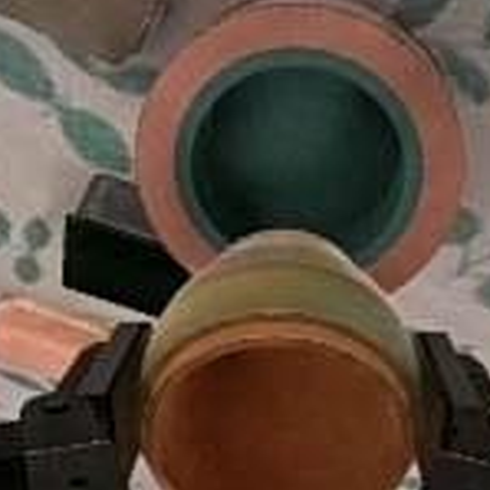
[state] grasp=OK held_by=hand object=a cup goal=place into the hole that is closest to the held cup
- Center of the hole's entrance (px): (296, 171)
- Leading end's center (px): (284, 301)
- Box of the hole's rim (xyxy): [191, 65, 405, 268]
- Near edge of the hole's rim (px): (322, 69)
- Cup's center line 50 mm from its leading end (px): (278, 431)
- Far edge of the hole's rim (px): (273, 264)
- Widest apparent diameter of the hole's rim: 215 px
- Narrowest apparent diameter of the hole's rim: 201 px
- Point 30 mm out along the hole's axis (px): (284, 213)
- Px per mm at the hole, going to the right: 3.7
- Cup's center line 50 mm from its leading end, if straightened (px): (254, 427)
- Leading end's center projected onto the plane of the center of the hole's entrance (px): (294, 254)
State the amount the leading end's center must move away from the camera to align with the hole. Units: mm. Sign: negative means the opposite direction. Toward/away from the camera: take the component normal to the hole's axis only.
-24
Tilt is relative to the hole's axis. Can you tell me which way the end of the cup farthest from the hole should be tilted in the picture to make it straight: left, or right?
Left
